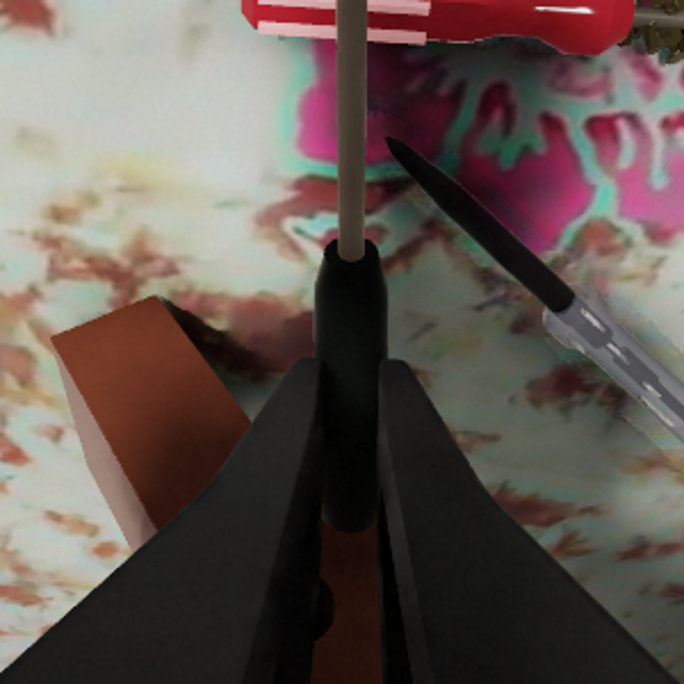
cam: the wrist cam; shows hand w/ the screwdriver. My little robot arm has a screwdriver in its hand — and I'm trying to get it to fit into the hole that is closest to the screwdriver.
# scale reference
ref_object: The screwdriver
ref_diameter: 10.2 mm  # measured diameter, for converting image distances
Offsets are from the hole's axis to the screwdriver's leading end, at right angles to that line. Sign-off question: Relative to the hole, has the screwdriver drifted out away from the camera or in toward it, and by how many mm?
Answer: Out away from the camera, 1.4 mm

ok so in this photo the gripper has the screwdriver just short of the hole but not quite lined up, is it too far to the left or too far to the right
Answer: too far to the right

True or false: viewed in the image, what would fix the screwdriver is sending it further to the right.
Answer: False

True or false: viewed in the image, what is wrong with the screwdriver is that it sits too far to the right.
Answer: True
